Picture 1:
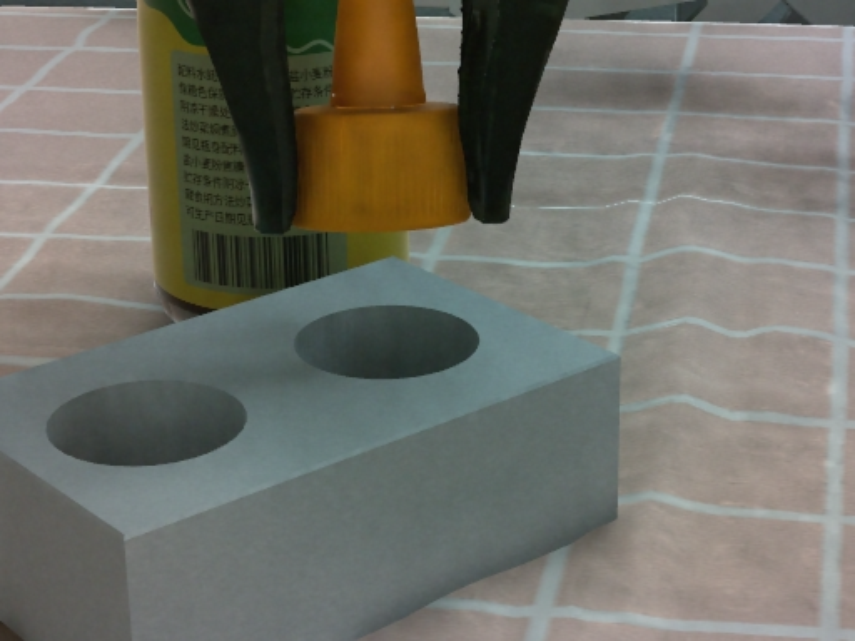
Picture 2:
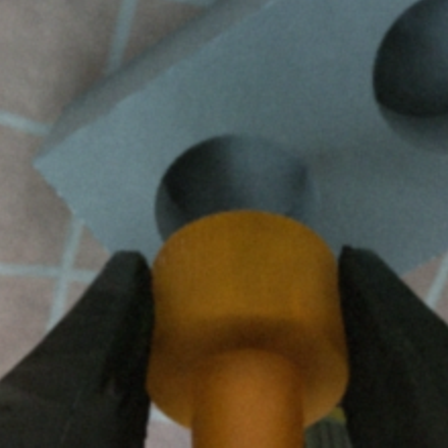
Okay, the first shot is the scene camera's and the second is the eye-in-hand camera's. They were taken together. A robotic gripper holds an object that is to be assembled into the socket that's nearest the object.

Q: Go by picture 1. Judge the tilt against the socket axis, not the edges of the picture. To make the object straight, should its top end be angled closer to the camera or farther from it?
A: It should be angled closer to the camera.
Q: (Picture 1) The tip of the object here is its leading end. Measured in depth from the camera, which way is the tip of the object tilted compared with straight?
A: Toward the camera
